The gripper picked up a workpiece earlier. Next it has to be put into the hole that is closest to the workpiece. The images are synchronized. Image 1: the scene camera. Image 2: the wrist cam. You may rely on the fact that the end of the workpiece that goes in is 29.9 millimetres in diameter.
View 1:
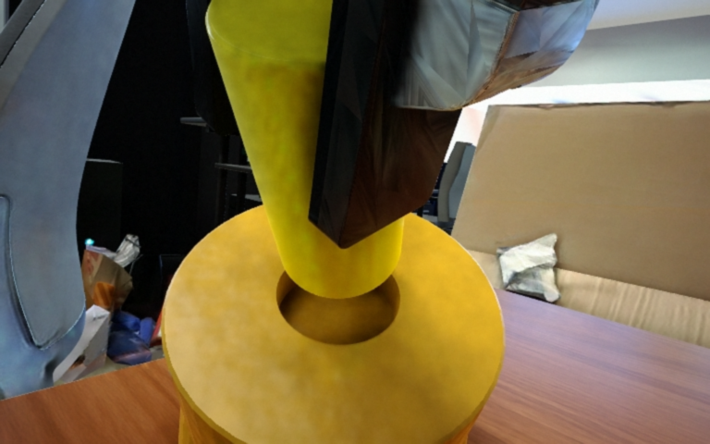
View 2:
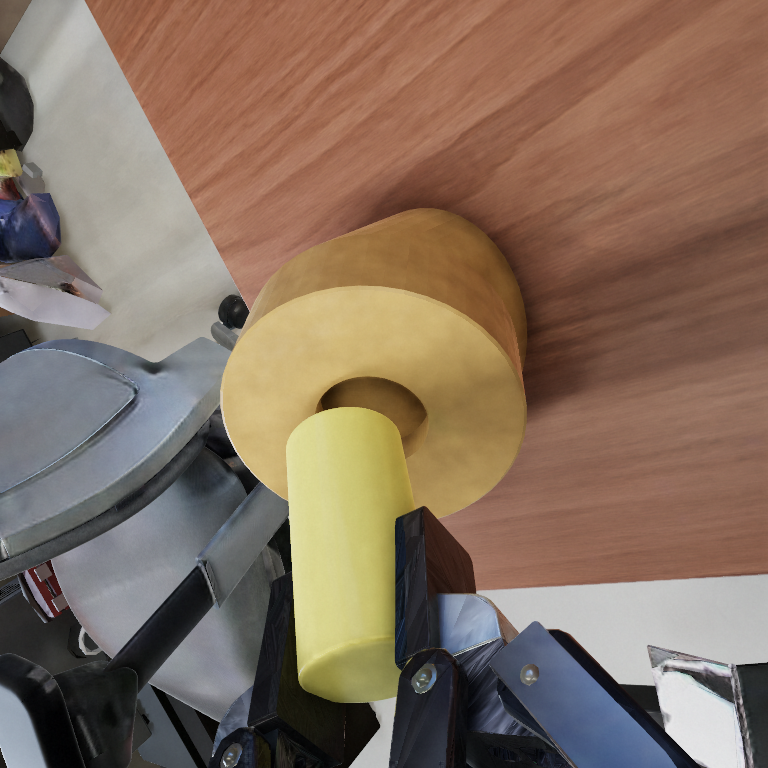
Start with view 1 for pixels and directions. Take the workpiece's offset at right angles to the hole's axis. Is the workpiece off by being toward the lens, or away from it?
Away from the lens, 6.3 mm.

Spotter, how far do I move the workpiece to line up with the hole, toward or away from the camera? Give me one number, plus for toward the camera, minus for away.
+6.3 mm

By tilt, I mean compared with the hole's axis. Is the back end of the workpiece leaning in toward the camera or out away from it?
toward
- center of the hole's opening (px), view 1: (339, 291)
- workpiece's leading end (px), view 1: (340, 244)
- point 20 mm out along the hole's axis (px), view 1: (345, 231)
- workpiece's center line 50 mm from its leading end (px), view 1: (325, 65)
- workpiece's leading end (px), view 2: (343, 445)
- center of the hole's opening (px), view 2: (371, 423)
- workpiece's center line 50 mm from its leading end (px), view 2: (367, 626)
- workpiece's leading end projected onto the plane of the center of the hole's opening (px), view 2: (348, 420)
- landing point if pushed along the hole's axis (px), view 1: (337, 273)
